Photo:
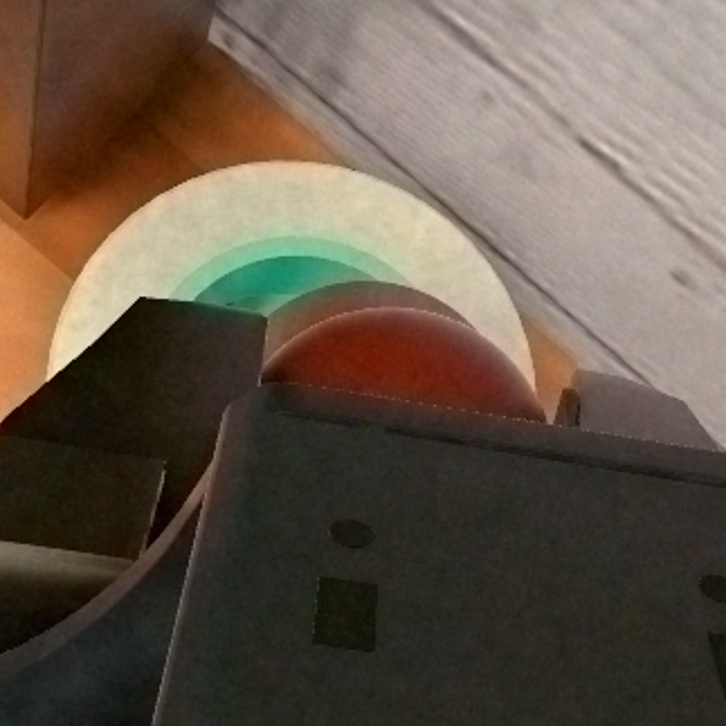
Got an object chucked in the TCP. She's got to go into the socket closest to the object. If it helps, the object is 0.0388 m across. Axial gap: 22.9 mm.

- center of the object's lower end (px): [366, 429]

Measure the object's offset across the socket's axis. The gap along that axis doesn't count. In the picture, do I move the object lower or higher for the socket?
Move it higher in the picture.

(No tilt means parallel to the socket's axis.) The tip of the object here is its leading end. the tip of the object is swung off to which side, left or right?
right

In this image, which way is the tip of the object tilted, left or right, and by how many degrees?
Right, 8 degrees
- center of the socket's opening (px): [304, 392]

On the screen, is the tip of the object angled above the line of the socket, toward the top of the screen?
Yes

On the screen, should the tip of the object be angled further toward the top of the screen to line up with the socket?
No
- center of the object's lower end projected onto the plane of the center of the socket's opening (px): [336, 454]
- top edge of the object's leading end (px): [372, 280]
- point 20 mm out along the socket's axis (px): [326, 364]
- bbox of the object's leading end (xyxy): [214, 281, 512, 576]
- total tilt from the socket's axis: 16°
